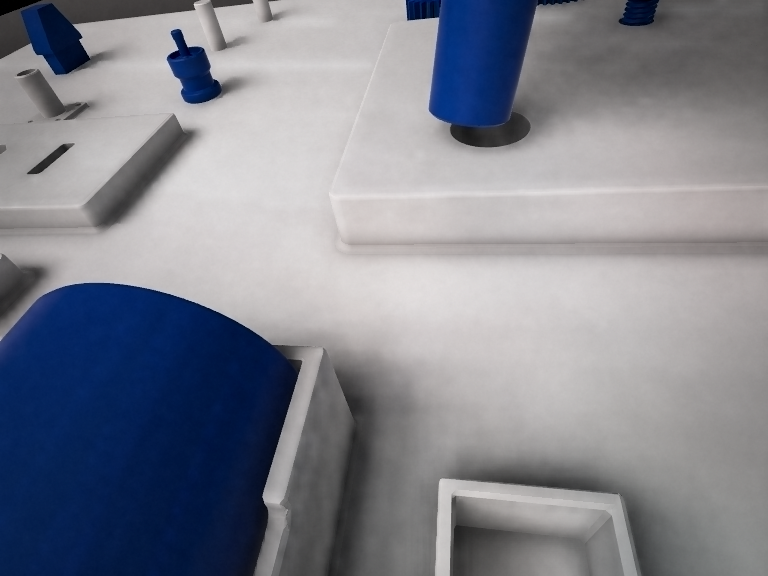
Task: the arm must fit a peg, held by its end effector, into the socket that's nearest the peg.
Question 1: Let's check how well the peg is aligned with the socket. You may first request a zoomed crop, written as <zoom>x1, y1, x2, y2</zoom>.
<zoom>340, 0, 610, 270</zoom>
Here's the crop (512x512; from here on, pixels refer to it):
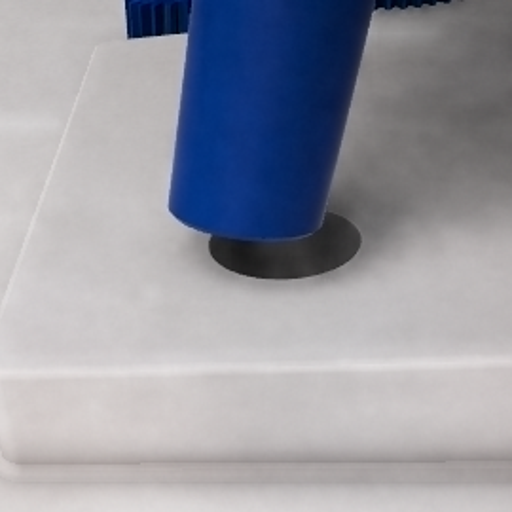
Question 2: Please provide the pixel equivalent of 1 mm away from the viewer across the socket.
4.3
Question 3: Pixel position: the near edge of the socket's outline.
[283, 278]
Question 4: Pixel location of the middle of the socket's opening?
[283, 240]
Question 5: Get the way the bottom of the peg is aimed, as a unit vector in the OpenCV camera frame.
[-0.06, 0.78, 0.62]
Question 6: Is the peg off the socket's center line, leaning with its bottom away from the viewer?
No
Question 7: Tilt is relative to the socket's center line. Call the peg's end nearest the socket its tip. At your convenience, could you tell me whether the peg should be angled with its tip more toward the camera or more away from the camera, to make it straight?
Away
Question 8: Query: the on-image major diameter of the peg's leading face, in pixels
155
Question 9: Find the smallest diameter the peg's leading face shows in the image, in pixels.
45
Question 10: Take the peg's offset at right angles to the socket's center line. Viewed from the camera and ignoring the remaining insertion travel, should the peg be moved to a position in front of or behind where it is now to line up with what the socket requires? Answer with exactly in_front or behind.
behind
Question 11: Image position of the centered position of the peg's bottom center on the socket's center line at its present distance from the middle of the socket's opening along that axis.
[286, 191]
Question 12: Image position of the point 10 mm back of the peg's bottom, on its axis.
[262, 112]
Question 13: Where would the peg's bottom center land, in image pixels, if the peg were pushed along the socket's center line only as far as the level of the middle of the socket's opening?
[242, 266]
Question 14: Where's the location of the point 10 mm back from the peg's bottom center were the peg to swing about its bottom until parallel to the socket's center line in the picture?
[245, 117]
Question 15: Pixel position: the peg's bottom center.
[243, 217]
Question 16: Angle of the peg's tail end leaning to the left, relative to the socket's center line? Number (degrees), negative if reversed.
-9
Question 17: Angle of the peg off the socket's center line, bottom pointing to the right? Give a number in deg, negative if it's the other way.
-9
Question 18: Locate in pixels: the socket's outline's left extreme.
[209, 242]
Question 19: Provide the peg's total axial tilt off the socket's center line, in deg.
14
